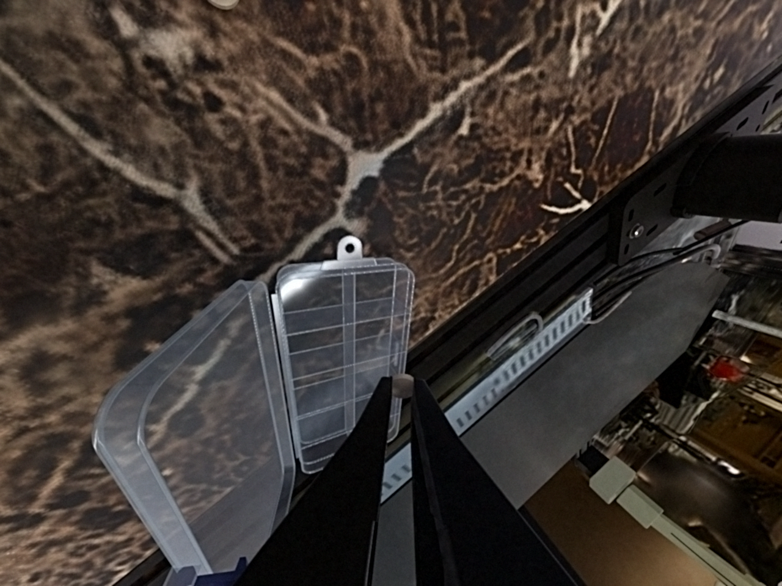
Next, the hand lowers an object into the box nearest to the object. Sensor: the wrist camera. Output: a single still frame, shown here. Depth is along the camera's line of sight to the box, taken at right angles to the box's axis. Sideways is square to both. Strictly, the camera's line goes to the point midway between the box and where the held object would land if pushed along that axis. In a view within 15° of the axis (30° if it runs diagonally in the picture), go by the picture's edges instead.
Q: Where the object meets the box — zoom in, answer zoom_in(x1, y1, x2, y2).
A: zoom_in(290, 250, 470, 430)
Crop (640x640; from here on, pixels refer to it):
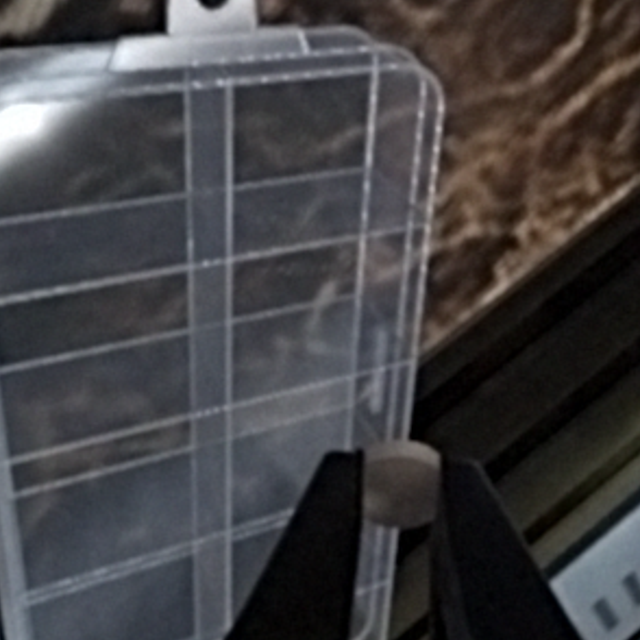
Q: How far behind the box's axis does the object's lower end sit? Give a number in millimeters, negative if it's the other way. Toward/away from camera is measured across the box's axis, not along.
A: -20
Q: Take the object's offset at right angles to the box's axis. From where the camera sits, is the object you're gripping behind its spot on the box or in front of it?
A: In front
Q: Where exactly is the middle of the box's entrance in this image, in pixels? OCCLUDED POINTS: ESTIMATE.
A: (322, 444)
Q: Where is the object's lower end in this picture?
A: (398, 469)
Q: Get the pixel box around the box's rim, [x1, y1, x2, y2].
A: [230, 361, 412, 528]
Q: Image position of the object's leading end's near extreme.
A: (382, 434)
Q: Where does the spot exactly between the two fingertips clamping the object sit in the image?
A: (398, 487)
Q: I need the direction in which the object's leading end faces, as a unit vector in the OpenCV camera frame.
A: [0.02, -0.46, 0.89]
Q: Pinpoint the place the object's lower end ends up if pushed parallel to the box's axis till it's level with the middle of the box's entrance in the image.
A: (312, 340)
